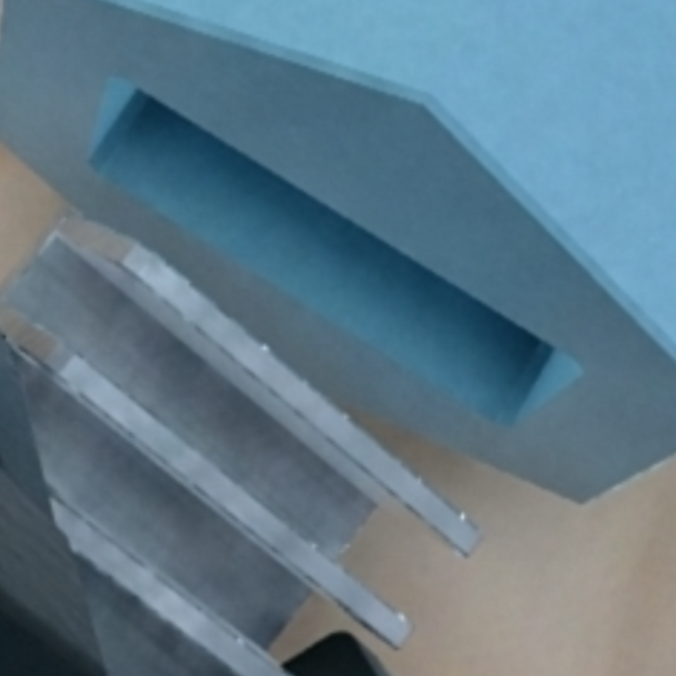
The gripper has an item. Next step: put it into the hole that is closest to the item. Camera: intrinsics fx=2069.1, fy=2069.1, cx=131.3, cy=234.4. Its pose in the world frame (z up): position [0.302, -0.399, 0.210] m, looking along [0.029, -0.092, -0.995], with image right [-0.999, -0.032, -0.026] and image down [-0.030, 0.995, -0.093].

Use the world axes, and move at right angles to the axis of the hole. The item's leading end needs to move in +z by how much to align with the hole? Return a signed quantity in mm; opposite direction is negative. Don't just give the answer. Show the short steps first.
Move right ≈ -1.5 mm, along [-0.86, 0.50, 0.02]
Move away from the camera ≈ -12.5 mm, along [0.11, 0.21, -0.97]
z: -1.5 × 0.02 + -12.5 × -0.97 = 12.1 mm
Final answer: 12.1
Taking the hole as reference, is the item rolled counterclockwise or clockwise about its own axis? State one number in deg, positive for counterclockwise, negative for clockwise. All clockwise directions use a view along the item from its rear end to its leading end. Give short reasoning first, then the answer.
Across its leading end, its midline runs from [98, 222] to [431, 504]
Matched to the hole, that would run from [81, 221] to [466, 520]
So it's rolled about 26° clockwise
Final answer: -26
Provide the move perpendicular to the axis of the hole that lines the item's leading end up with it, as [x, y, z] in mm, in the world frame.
[0.0, -3.4, 12.1]
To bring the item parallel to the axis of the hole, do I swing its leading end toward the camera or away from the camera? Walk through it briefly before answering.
If it were straight, the item would be seen about 74° from end-on
It's seen about 85° from end-on
Its rear end leans 85 - 74 = 11° away from the camera, so its leading end points toward the camera
Final answer: away
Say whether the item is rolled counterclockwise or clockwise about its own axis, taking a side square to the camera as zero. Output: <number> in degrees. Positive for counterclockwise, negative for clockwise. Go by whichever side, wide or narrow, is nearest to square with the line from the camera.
-27
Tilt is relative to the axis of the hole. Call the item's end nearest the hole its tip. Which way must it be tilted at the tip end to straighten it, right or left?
left
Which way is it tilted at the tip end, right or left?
right
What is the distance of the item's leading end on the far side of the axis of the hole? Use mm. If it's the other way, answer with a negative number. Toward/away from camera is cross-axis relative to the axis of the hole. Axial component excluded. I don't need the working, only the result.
12.5
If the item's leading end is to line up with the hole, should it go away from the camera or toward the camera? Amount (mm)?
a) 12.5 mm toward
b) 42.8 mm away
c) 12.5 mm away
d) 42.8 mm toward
a
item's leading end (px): [272, 369]
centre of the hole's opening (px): [319, 260]
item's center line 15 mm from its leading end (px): [165, 507]
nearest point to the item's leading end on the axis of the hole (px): [280, 322]
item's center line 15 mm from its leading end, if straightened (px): [182, 514]
